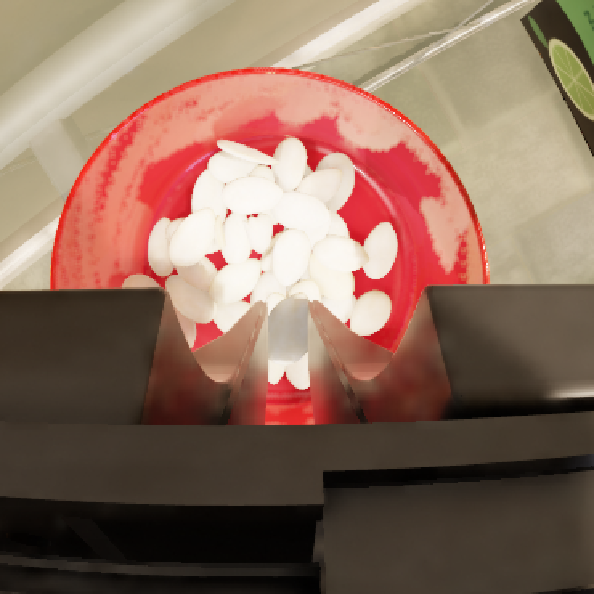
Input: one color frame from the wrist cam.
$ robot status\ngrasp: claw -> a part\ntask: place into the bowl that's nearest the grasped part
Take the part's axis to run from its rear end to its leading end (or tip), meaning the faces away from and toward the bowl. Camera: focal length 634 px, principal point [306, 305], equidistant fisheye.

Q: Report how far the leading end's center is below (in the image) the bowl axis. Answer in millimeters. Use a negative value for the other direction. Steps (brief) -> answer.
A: Leading end at [290, 327], bowl at [261, 299]
Gap along the axis ≈ 2.9 mm
Pushed straight in, it lands at [291, 325]
Its miss has a component of 25.8 px down in the image
Scale that way ≈ 3.81 px/mm
Offset = 25.8 / 3.81 = 6.8 mm
=> 6.8
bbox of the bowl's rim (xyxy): [56, 73, 484, 498]
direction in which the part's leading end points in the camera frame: [0.10, -0.16, 0.98]
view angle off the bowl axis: 13°
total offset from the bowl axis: 10.2 mm
